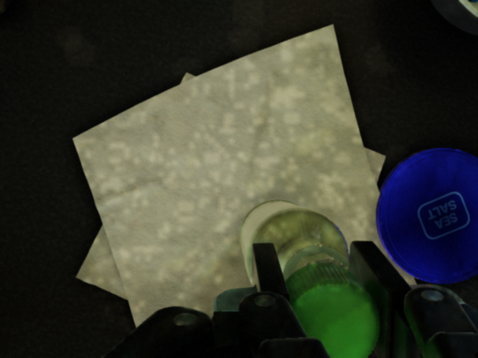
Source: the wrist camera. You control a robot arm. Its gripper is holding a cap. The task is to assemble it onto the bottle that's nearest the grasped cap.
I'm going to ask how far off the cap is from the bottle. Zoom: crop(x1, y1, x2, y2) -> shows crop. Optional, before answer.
crop(250, 198, 410, 358)
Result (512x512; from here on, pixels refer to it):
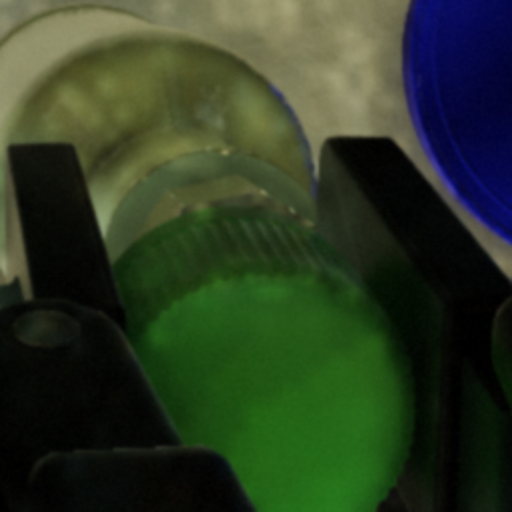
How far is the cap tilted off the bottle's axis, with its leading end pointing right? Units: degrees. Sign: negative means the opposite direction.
0
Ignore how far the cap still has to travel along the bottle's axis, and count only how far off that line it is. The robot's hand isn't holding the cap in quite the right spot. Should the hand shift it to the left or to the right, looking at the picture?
It should shift it to the right.
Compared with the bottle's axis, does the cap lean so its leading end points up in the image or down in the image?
up
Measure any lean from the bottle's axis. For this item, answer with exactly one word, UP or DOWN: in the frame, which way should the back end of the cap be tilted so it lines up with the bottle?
UP
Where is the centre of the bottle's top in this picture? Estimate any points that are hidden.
(241, 293)
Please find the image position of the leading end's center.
(227, 345)
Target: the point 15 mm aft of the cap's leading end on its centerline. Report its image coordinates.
(262, 416)
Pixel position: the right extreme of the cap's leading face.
(371, 344)
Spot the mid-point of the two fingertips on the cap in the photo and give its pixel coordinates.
(195, 227)
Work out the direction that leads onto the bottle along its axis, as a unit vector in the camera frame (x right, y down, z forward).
[-0.05, 0.00, 1.00]
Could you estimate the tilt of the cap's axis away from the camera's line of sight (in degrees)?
24°
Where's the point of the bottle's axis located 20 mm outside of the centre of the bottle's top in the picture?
(286, 337)
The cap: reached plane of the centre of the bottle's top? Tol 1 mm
no
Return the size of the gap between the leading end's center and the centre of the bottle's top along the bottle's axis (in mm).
23.8 mm
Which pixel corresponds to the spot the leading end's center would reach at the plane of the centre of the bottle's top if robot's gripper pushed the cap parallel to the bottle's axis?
(181, 291)
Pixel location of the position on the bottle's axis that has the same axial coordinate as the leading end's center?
(295, 347)
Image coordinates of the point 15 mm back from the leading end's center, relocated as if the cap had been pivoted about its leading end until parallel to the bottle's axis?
(263, 389)
